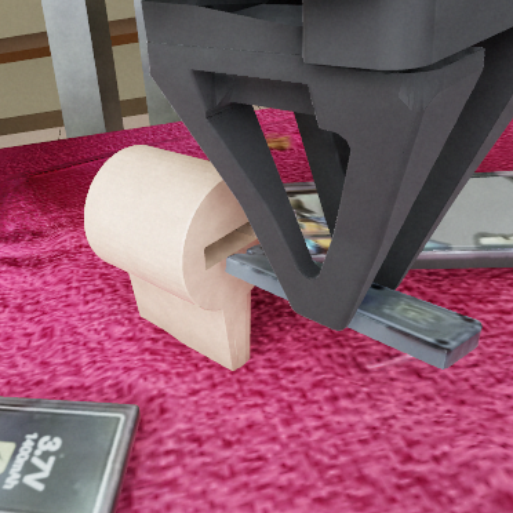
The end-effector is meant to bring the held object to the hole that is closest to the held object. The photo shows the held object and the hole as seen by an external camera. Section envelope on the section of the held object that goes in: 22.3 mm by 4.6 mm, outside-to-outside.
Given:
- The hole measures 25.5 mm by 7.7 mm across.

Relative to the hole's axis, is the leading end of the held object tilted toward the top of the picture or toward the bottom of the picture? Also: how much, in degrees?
0.9° up
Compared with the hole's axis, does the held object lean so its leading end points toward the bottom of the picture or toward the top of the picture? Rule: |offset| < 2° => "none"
none
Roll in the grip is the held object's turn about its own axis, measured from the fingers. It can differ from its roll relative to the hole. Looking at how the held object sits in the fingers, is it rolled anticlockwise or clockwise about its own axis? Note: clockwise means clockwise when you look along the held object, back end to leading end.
clockwise
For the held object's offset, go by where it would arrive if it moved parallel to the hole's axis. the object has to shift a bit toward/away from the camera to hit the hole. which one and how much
toward, 1 mm
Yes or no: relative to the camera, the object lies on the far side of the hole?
Yes
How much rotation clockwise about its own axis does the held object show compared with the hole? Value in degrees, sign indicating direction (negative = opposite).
+12.6
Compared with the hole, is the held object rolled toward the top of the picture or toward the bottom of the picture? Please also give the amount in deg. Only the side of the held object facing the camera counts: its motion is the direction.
12.6° up
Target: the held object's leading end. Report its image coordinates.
x=243, y=255
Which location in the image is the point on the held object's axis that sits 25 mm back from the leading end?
x=313, y=283
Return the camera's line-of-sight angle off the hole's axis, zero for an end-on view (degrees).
53.8
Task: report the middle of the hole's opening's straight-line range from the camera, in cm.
20.3 cm
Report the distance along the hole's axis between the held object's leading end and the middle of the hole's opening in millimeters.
4 mm
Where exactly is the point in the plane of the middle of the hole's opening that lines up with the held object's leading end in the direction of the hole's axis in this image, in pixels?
x=232, y=251
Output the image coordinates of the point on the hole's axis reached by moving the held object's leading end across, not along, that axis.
x=243, y=246
